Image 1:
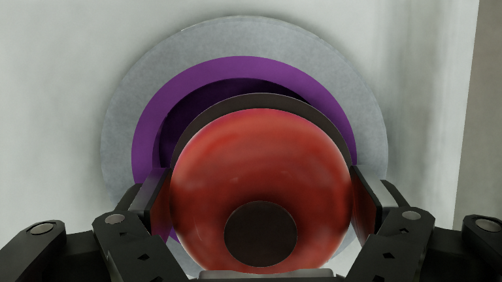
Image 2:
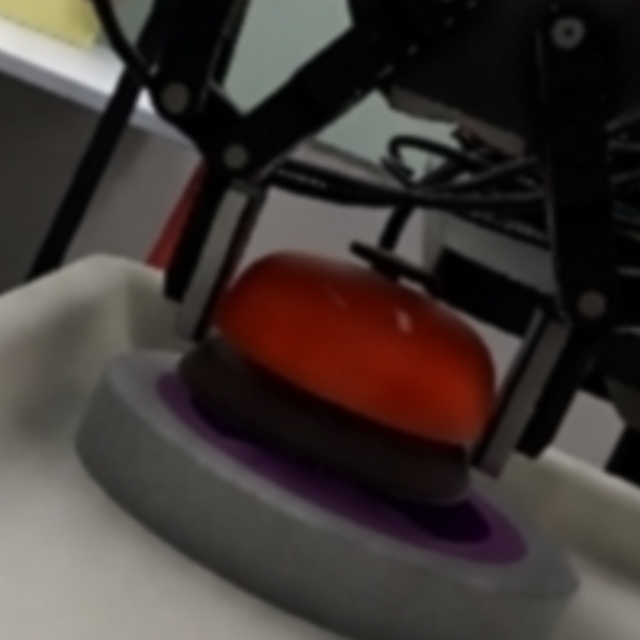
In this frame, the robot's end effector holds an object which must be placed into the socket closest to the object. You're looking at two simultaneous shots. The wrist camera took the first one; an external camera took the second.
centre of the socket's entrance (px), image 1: (243, 166)
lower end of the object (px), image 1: (261, 178)
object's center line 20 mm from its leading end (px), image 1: (262, 200)
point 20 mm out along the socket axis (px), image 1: (242, 187)
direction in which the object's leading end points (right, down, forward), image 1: [0.00, -0.32, 0.95]
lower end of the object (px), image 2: (317, 431)
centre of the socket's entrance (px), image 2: (338, 460)
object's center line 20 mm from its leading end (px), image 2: (352, 353)
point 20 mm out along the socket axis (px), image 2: (374, 381)
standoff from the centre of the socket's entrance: 3.2 mm
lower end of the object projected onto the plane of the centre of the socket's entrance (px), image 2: (312, 443)
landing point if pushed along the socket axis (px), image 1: (261, 175)
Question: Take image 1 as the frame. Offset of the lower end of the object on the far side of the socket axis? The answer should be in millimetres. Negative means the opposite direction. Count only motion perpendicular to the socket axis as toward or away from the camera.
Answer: 3.5
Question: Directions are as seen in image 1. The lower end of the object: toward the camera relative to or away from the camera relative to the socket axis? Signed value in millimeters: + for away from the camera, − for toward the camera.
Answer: 3.5
